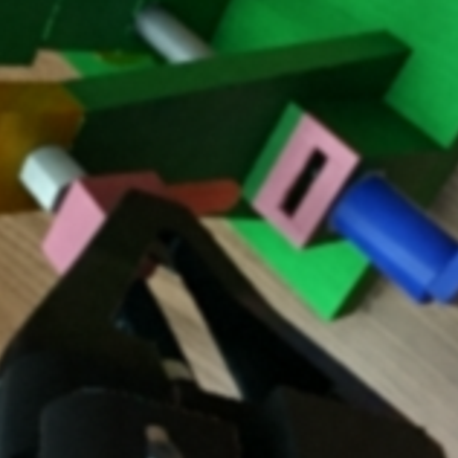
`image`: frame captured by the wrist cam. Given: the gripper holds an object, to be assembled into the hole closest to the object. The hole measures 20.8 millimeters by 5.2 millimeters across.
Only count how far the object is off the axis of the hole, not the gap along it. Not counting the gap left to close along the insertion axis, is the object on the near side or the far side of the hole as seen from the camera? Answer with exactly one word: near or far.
near
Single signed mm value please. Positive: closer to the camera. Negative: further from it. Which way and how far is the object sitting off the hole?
2.8
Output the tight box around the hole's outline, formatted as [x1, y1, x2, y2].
[277, 145, 328, 219]
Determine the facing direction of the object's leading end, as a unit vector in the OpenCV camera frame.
[0.73, -0.07, 0.68]
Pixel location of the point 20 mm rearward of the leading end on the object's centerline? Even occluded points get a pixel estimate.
(162, 224)
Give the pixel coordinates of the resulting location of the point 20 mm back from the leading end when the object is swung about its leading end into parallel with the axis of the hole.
(163, 224)
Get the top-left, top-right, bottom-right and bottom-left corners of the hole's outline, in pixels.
(313, 145), (328, 157), (290, 219), (277, 206)
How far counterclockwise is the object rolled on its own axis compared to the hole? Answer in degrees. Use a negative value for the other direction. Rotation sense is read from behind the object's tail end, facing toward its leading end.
-3
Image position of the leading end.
(222, 215)
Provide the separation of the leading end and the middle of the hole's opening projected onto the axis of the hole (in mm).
37.4
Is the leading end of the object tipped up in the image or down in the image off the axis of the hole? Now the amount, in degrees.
0 degrees
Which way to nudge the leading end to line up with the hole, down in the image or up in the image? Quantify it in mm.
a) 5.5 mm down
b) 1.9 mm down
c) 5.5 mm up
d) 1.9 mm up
c
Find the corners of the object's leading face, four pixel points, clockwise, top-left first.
(236, 179), (246, 190), (208, 250), (199, 239)
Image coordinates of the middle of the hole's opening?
(302, 182)
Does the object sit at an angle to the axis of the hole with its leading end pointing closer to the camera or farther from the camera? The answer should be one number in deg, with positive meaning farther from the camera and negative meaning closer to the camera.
-1
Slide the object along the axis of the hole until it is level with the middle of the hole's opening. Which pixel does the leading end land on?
(313, 201)
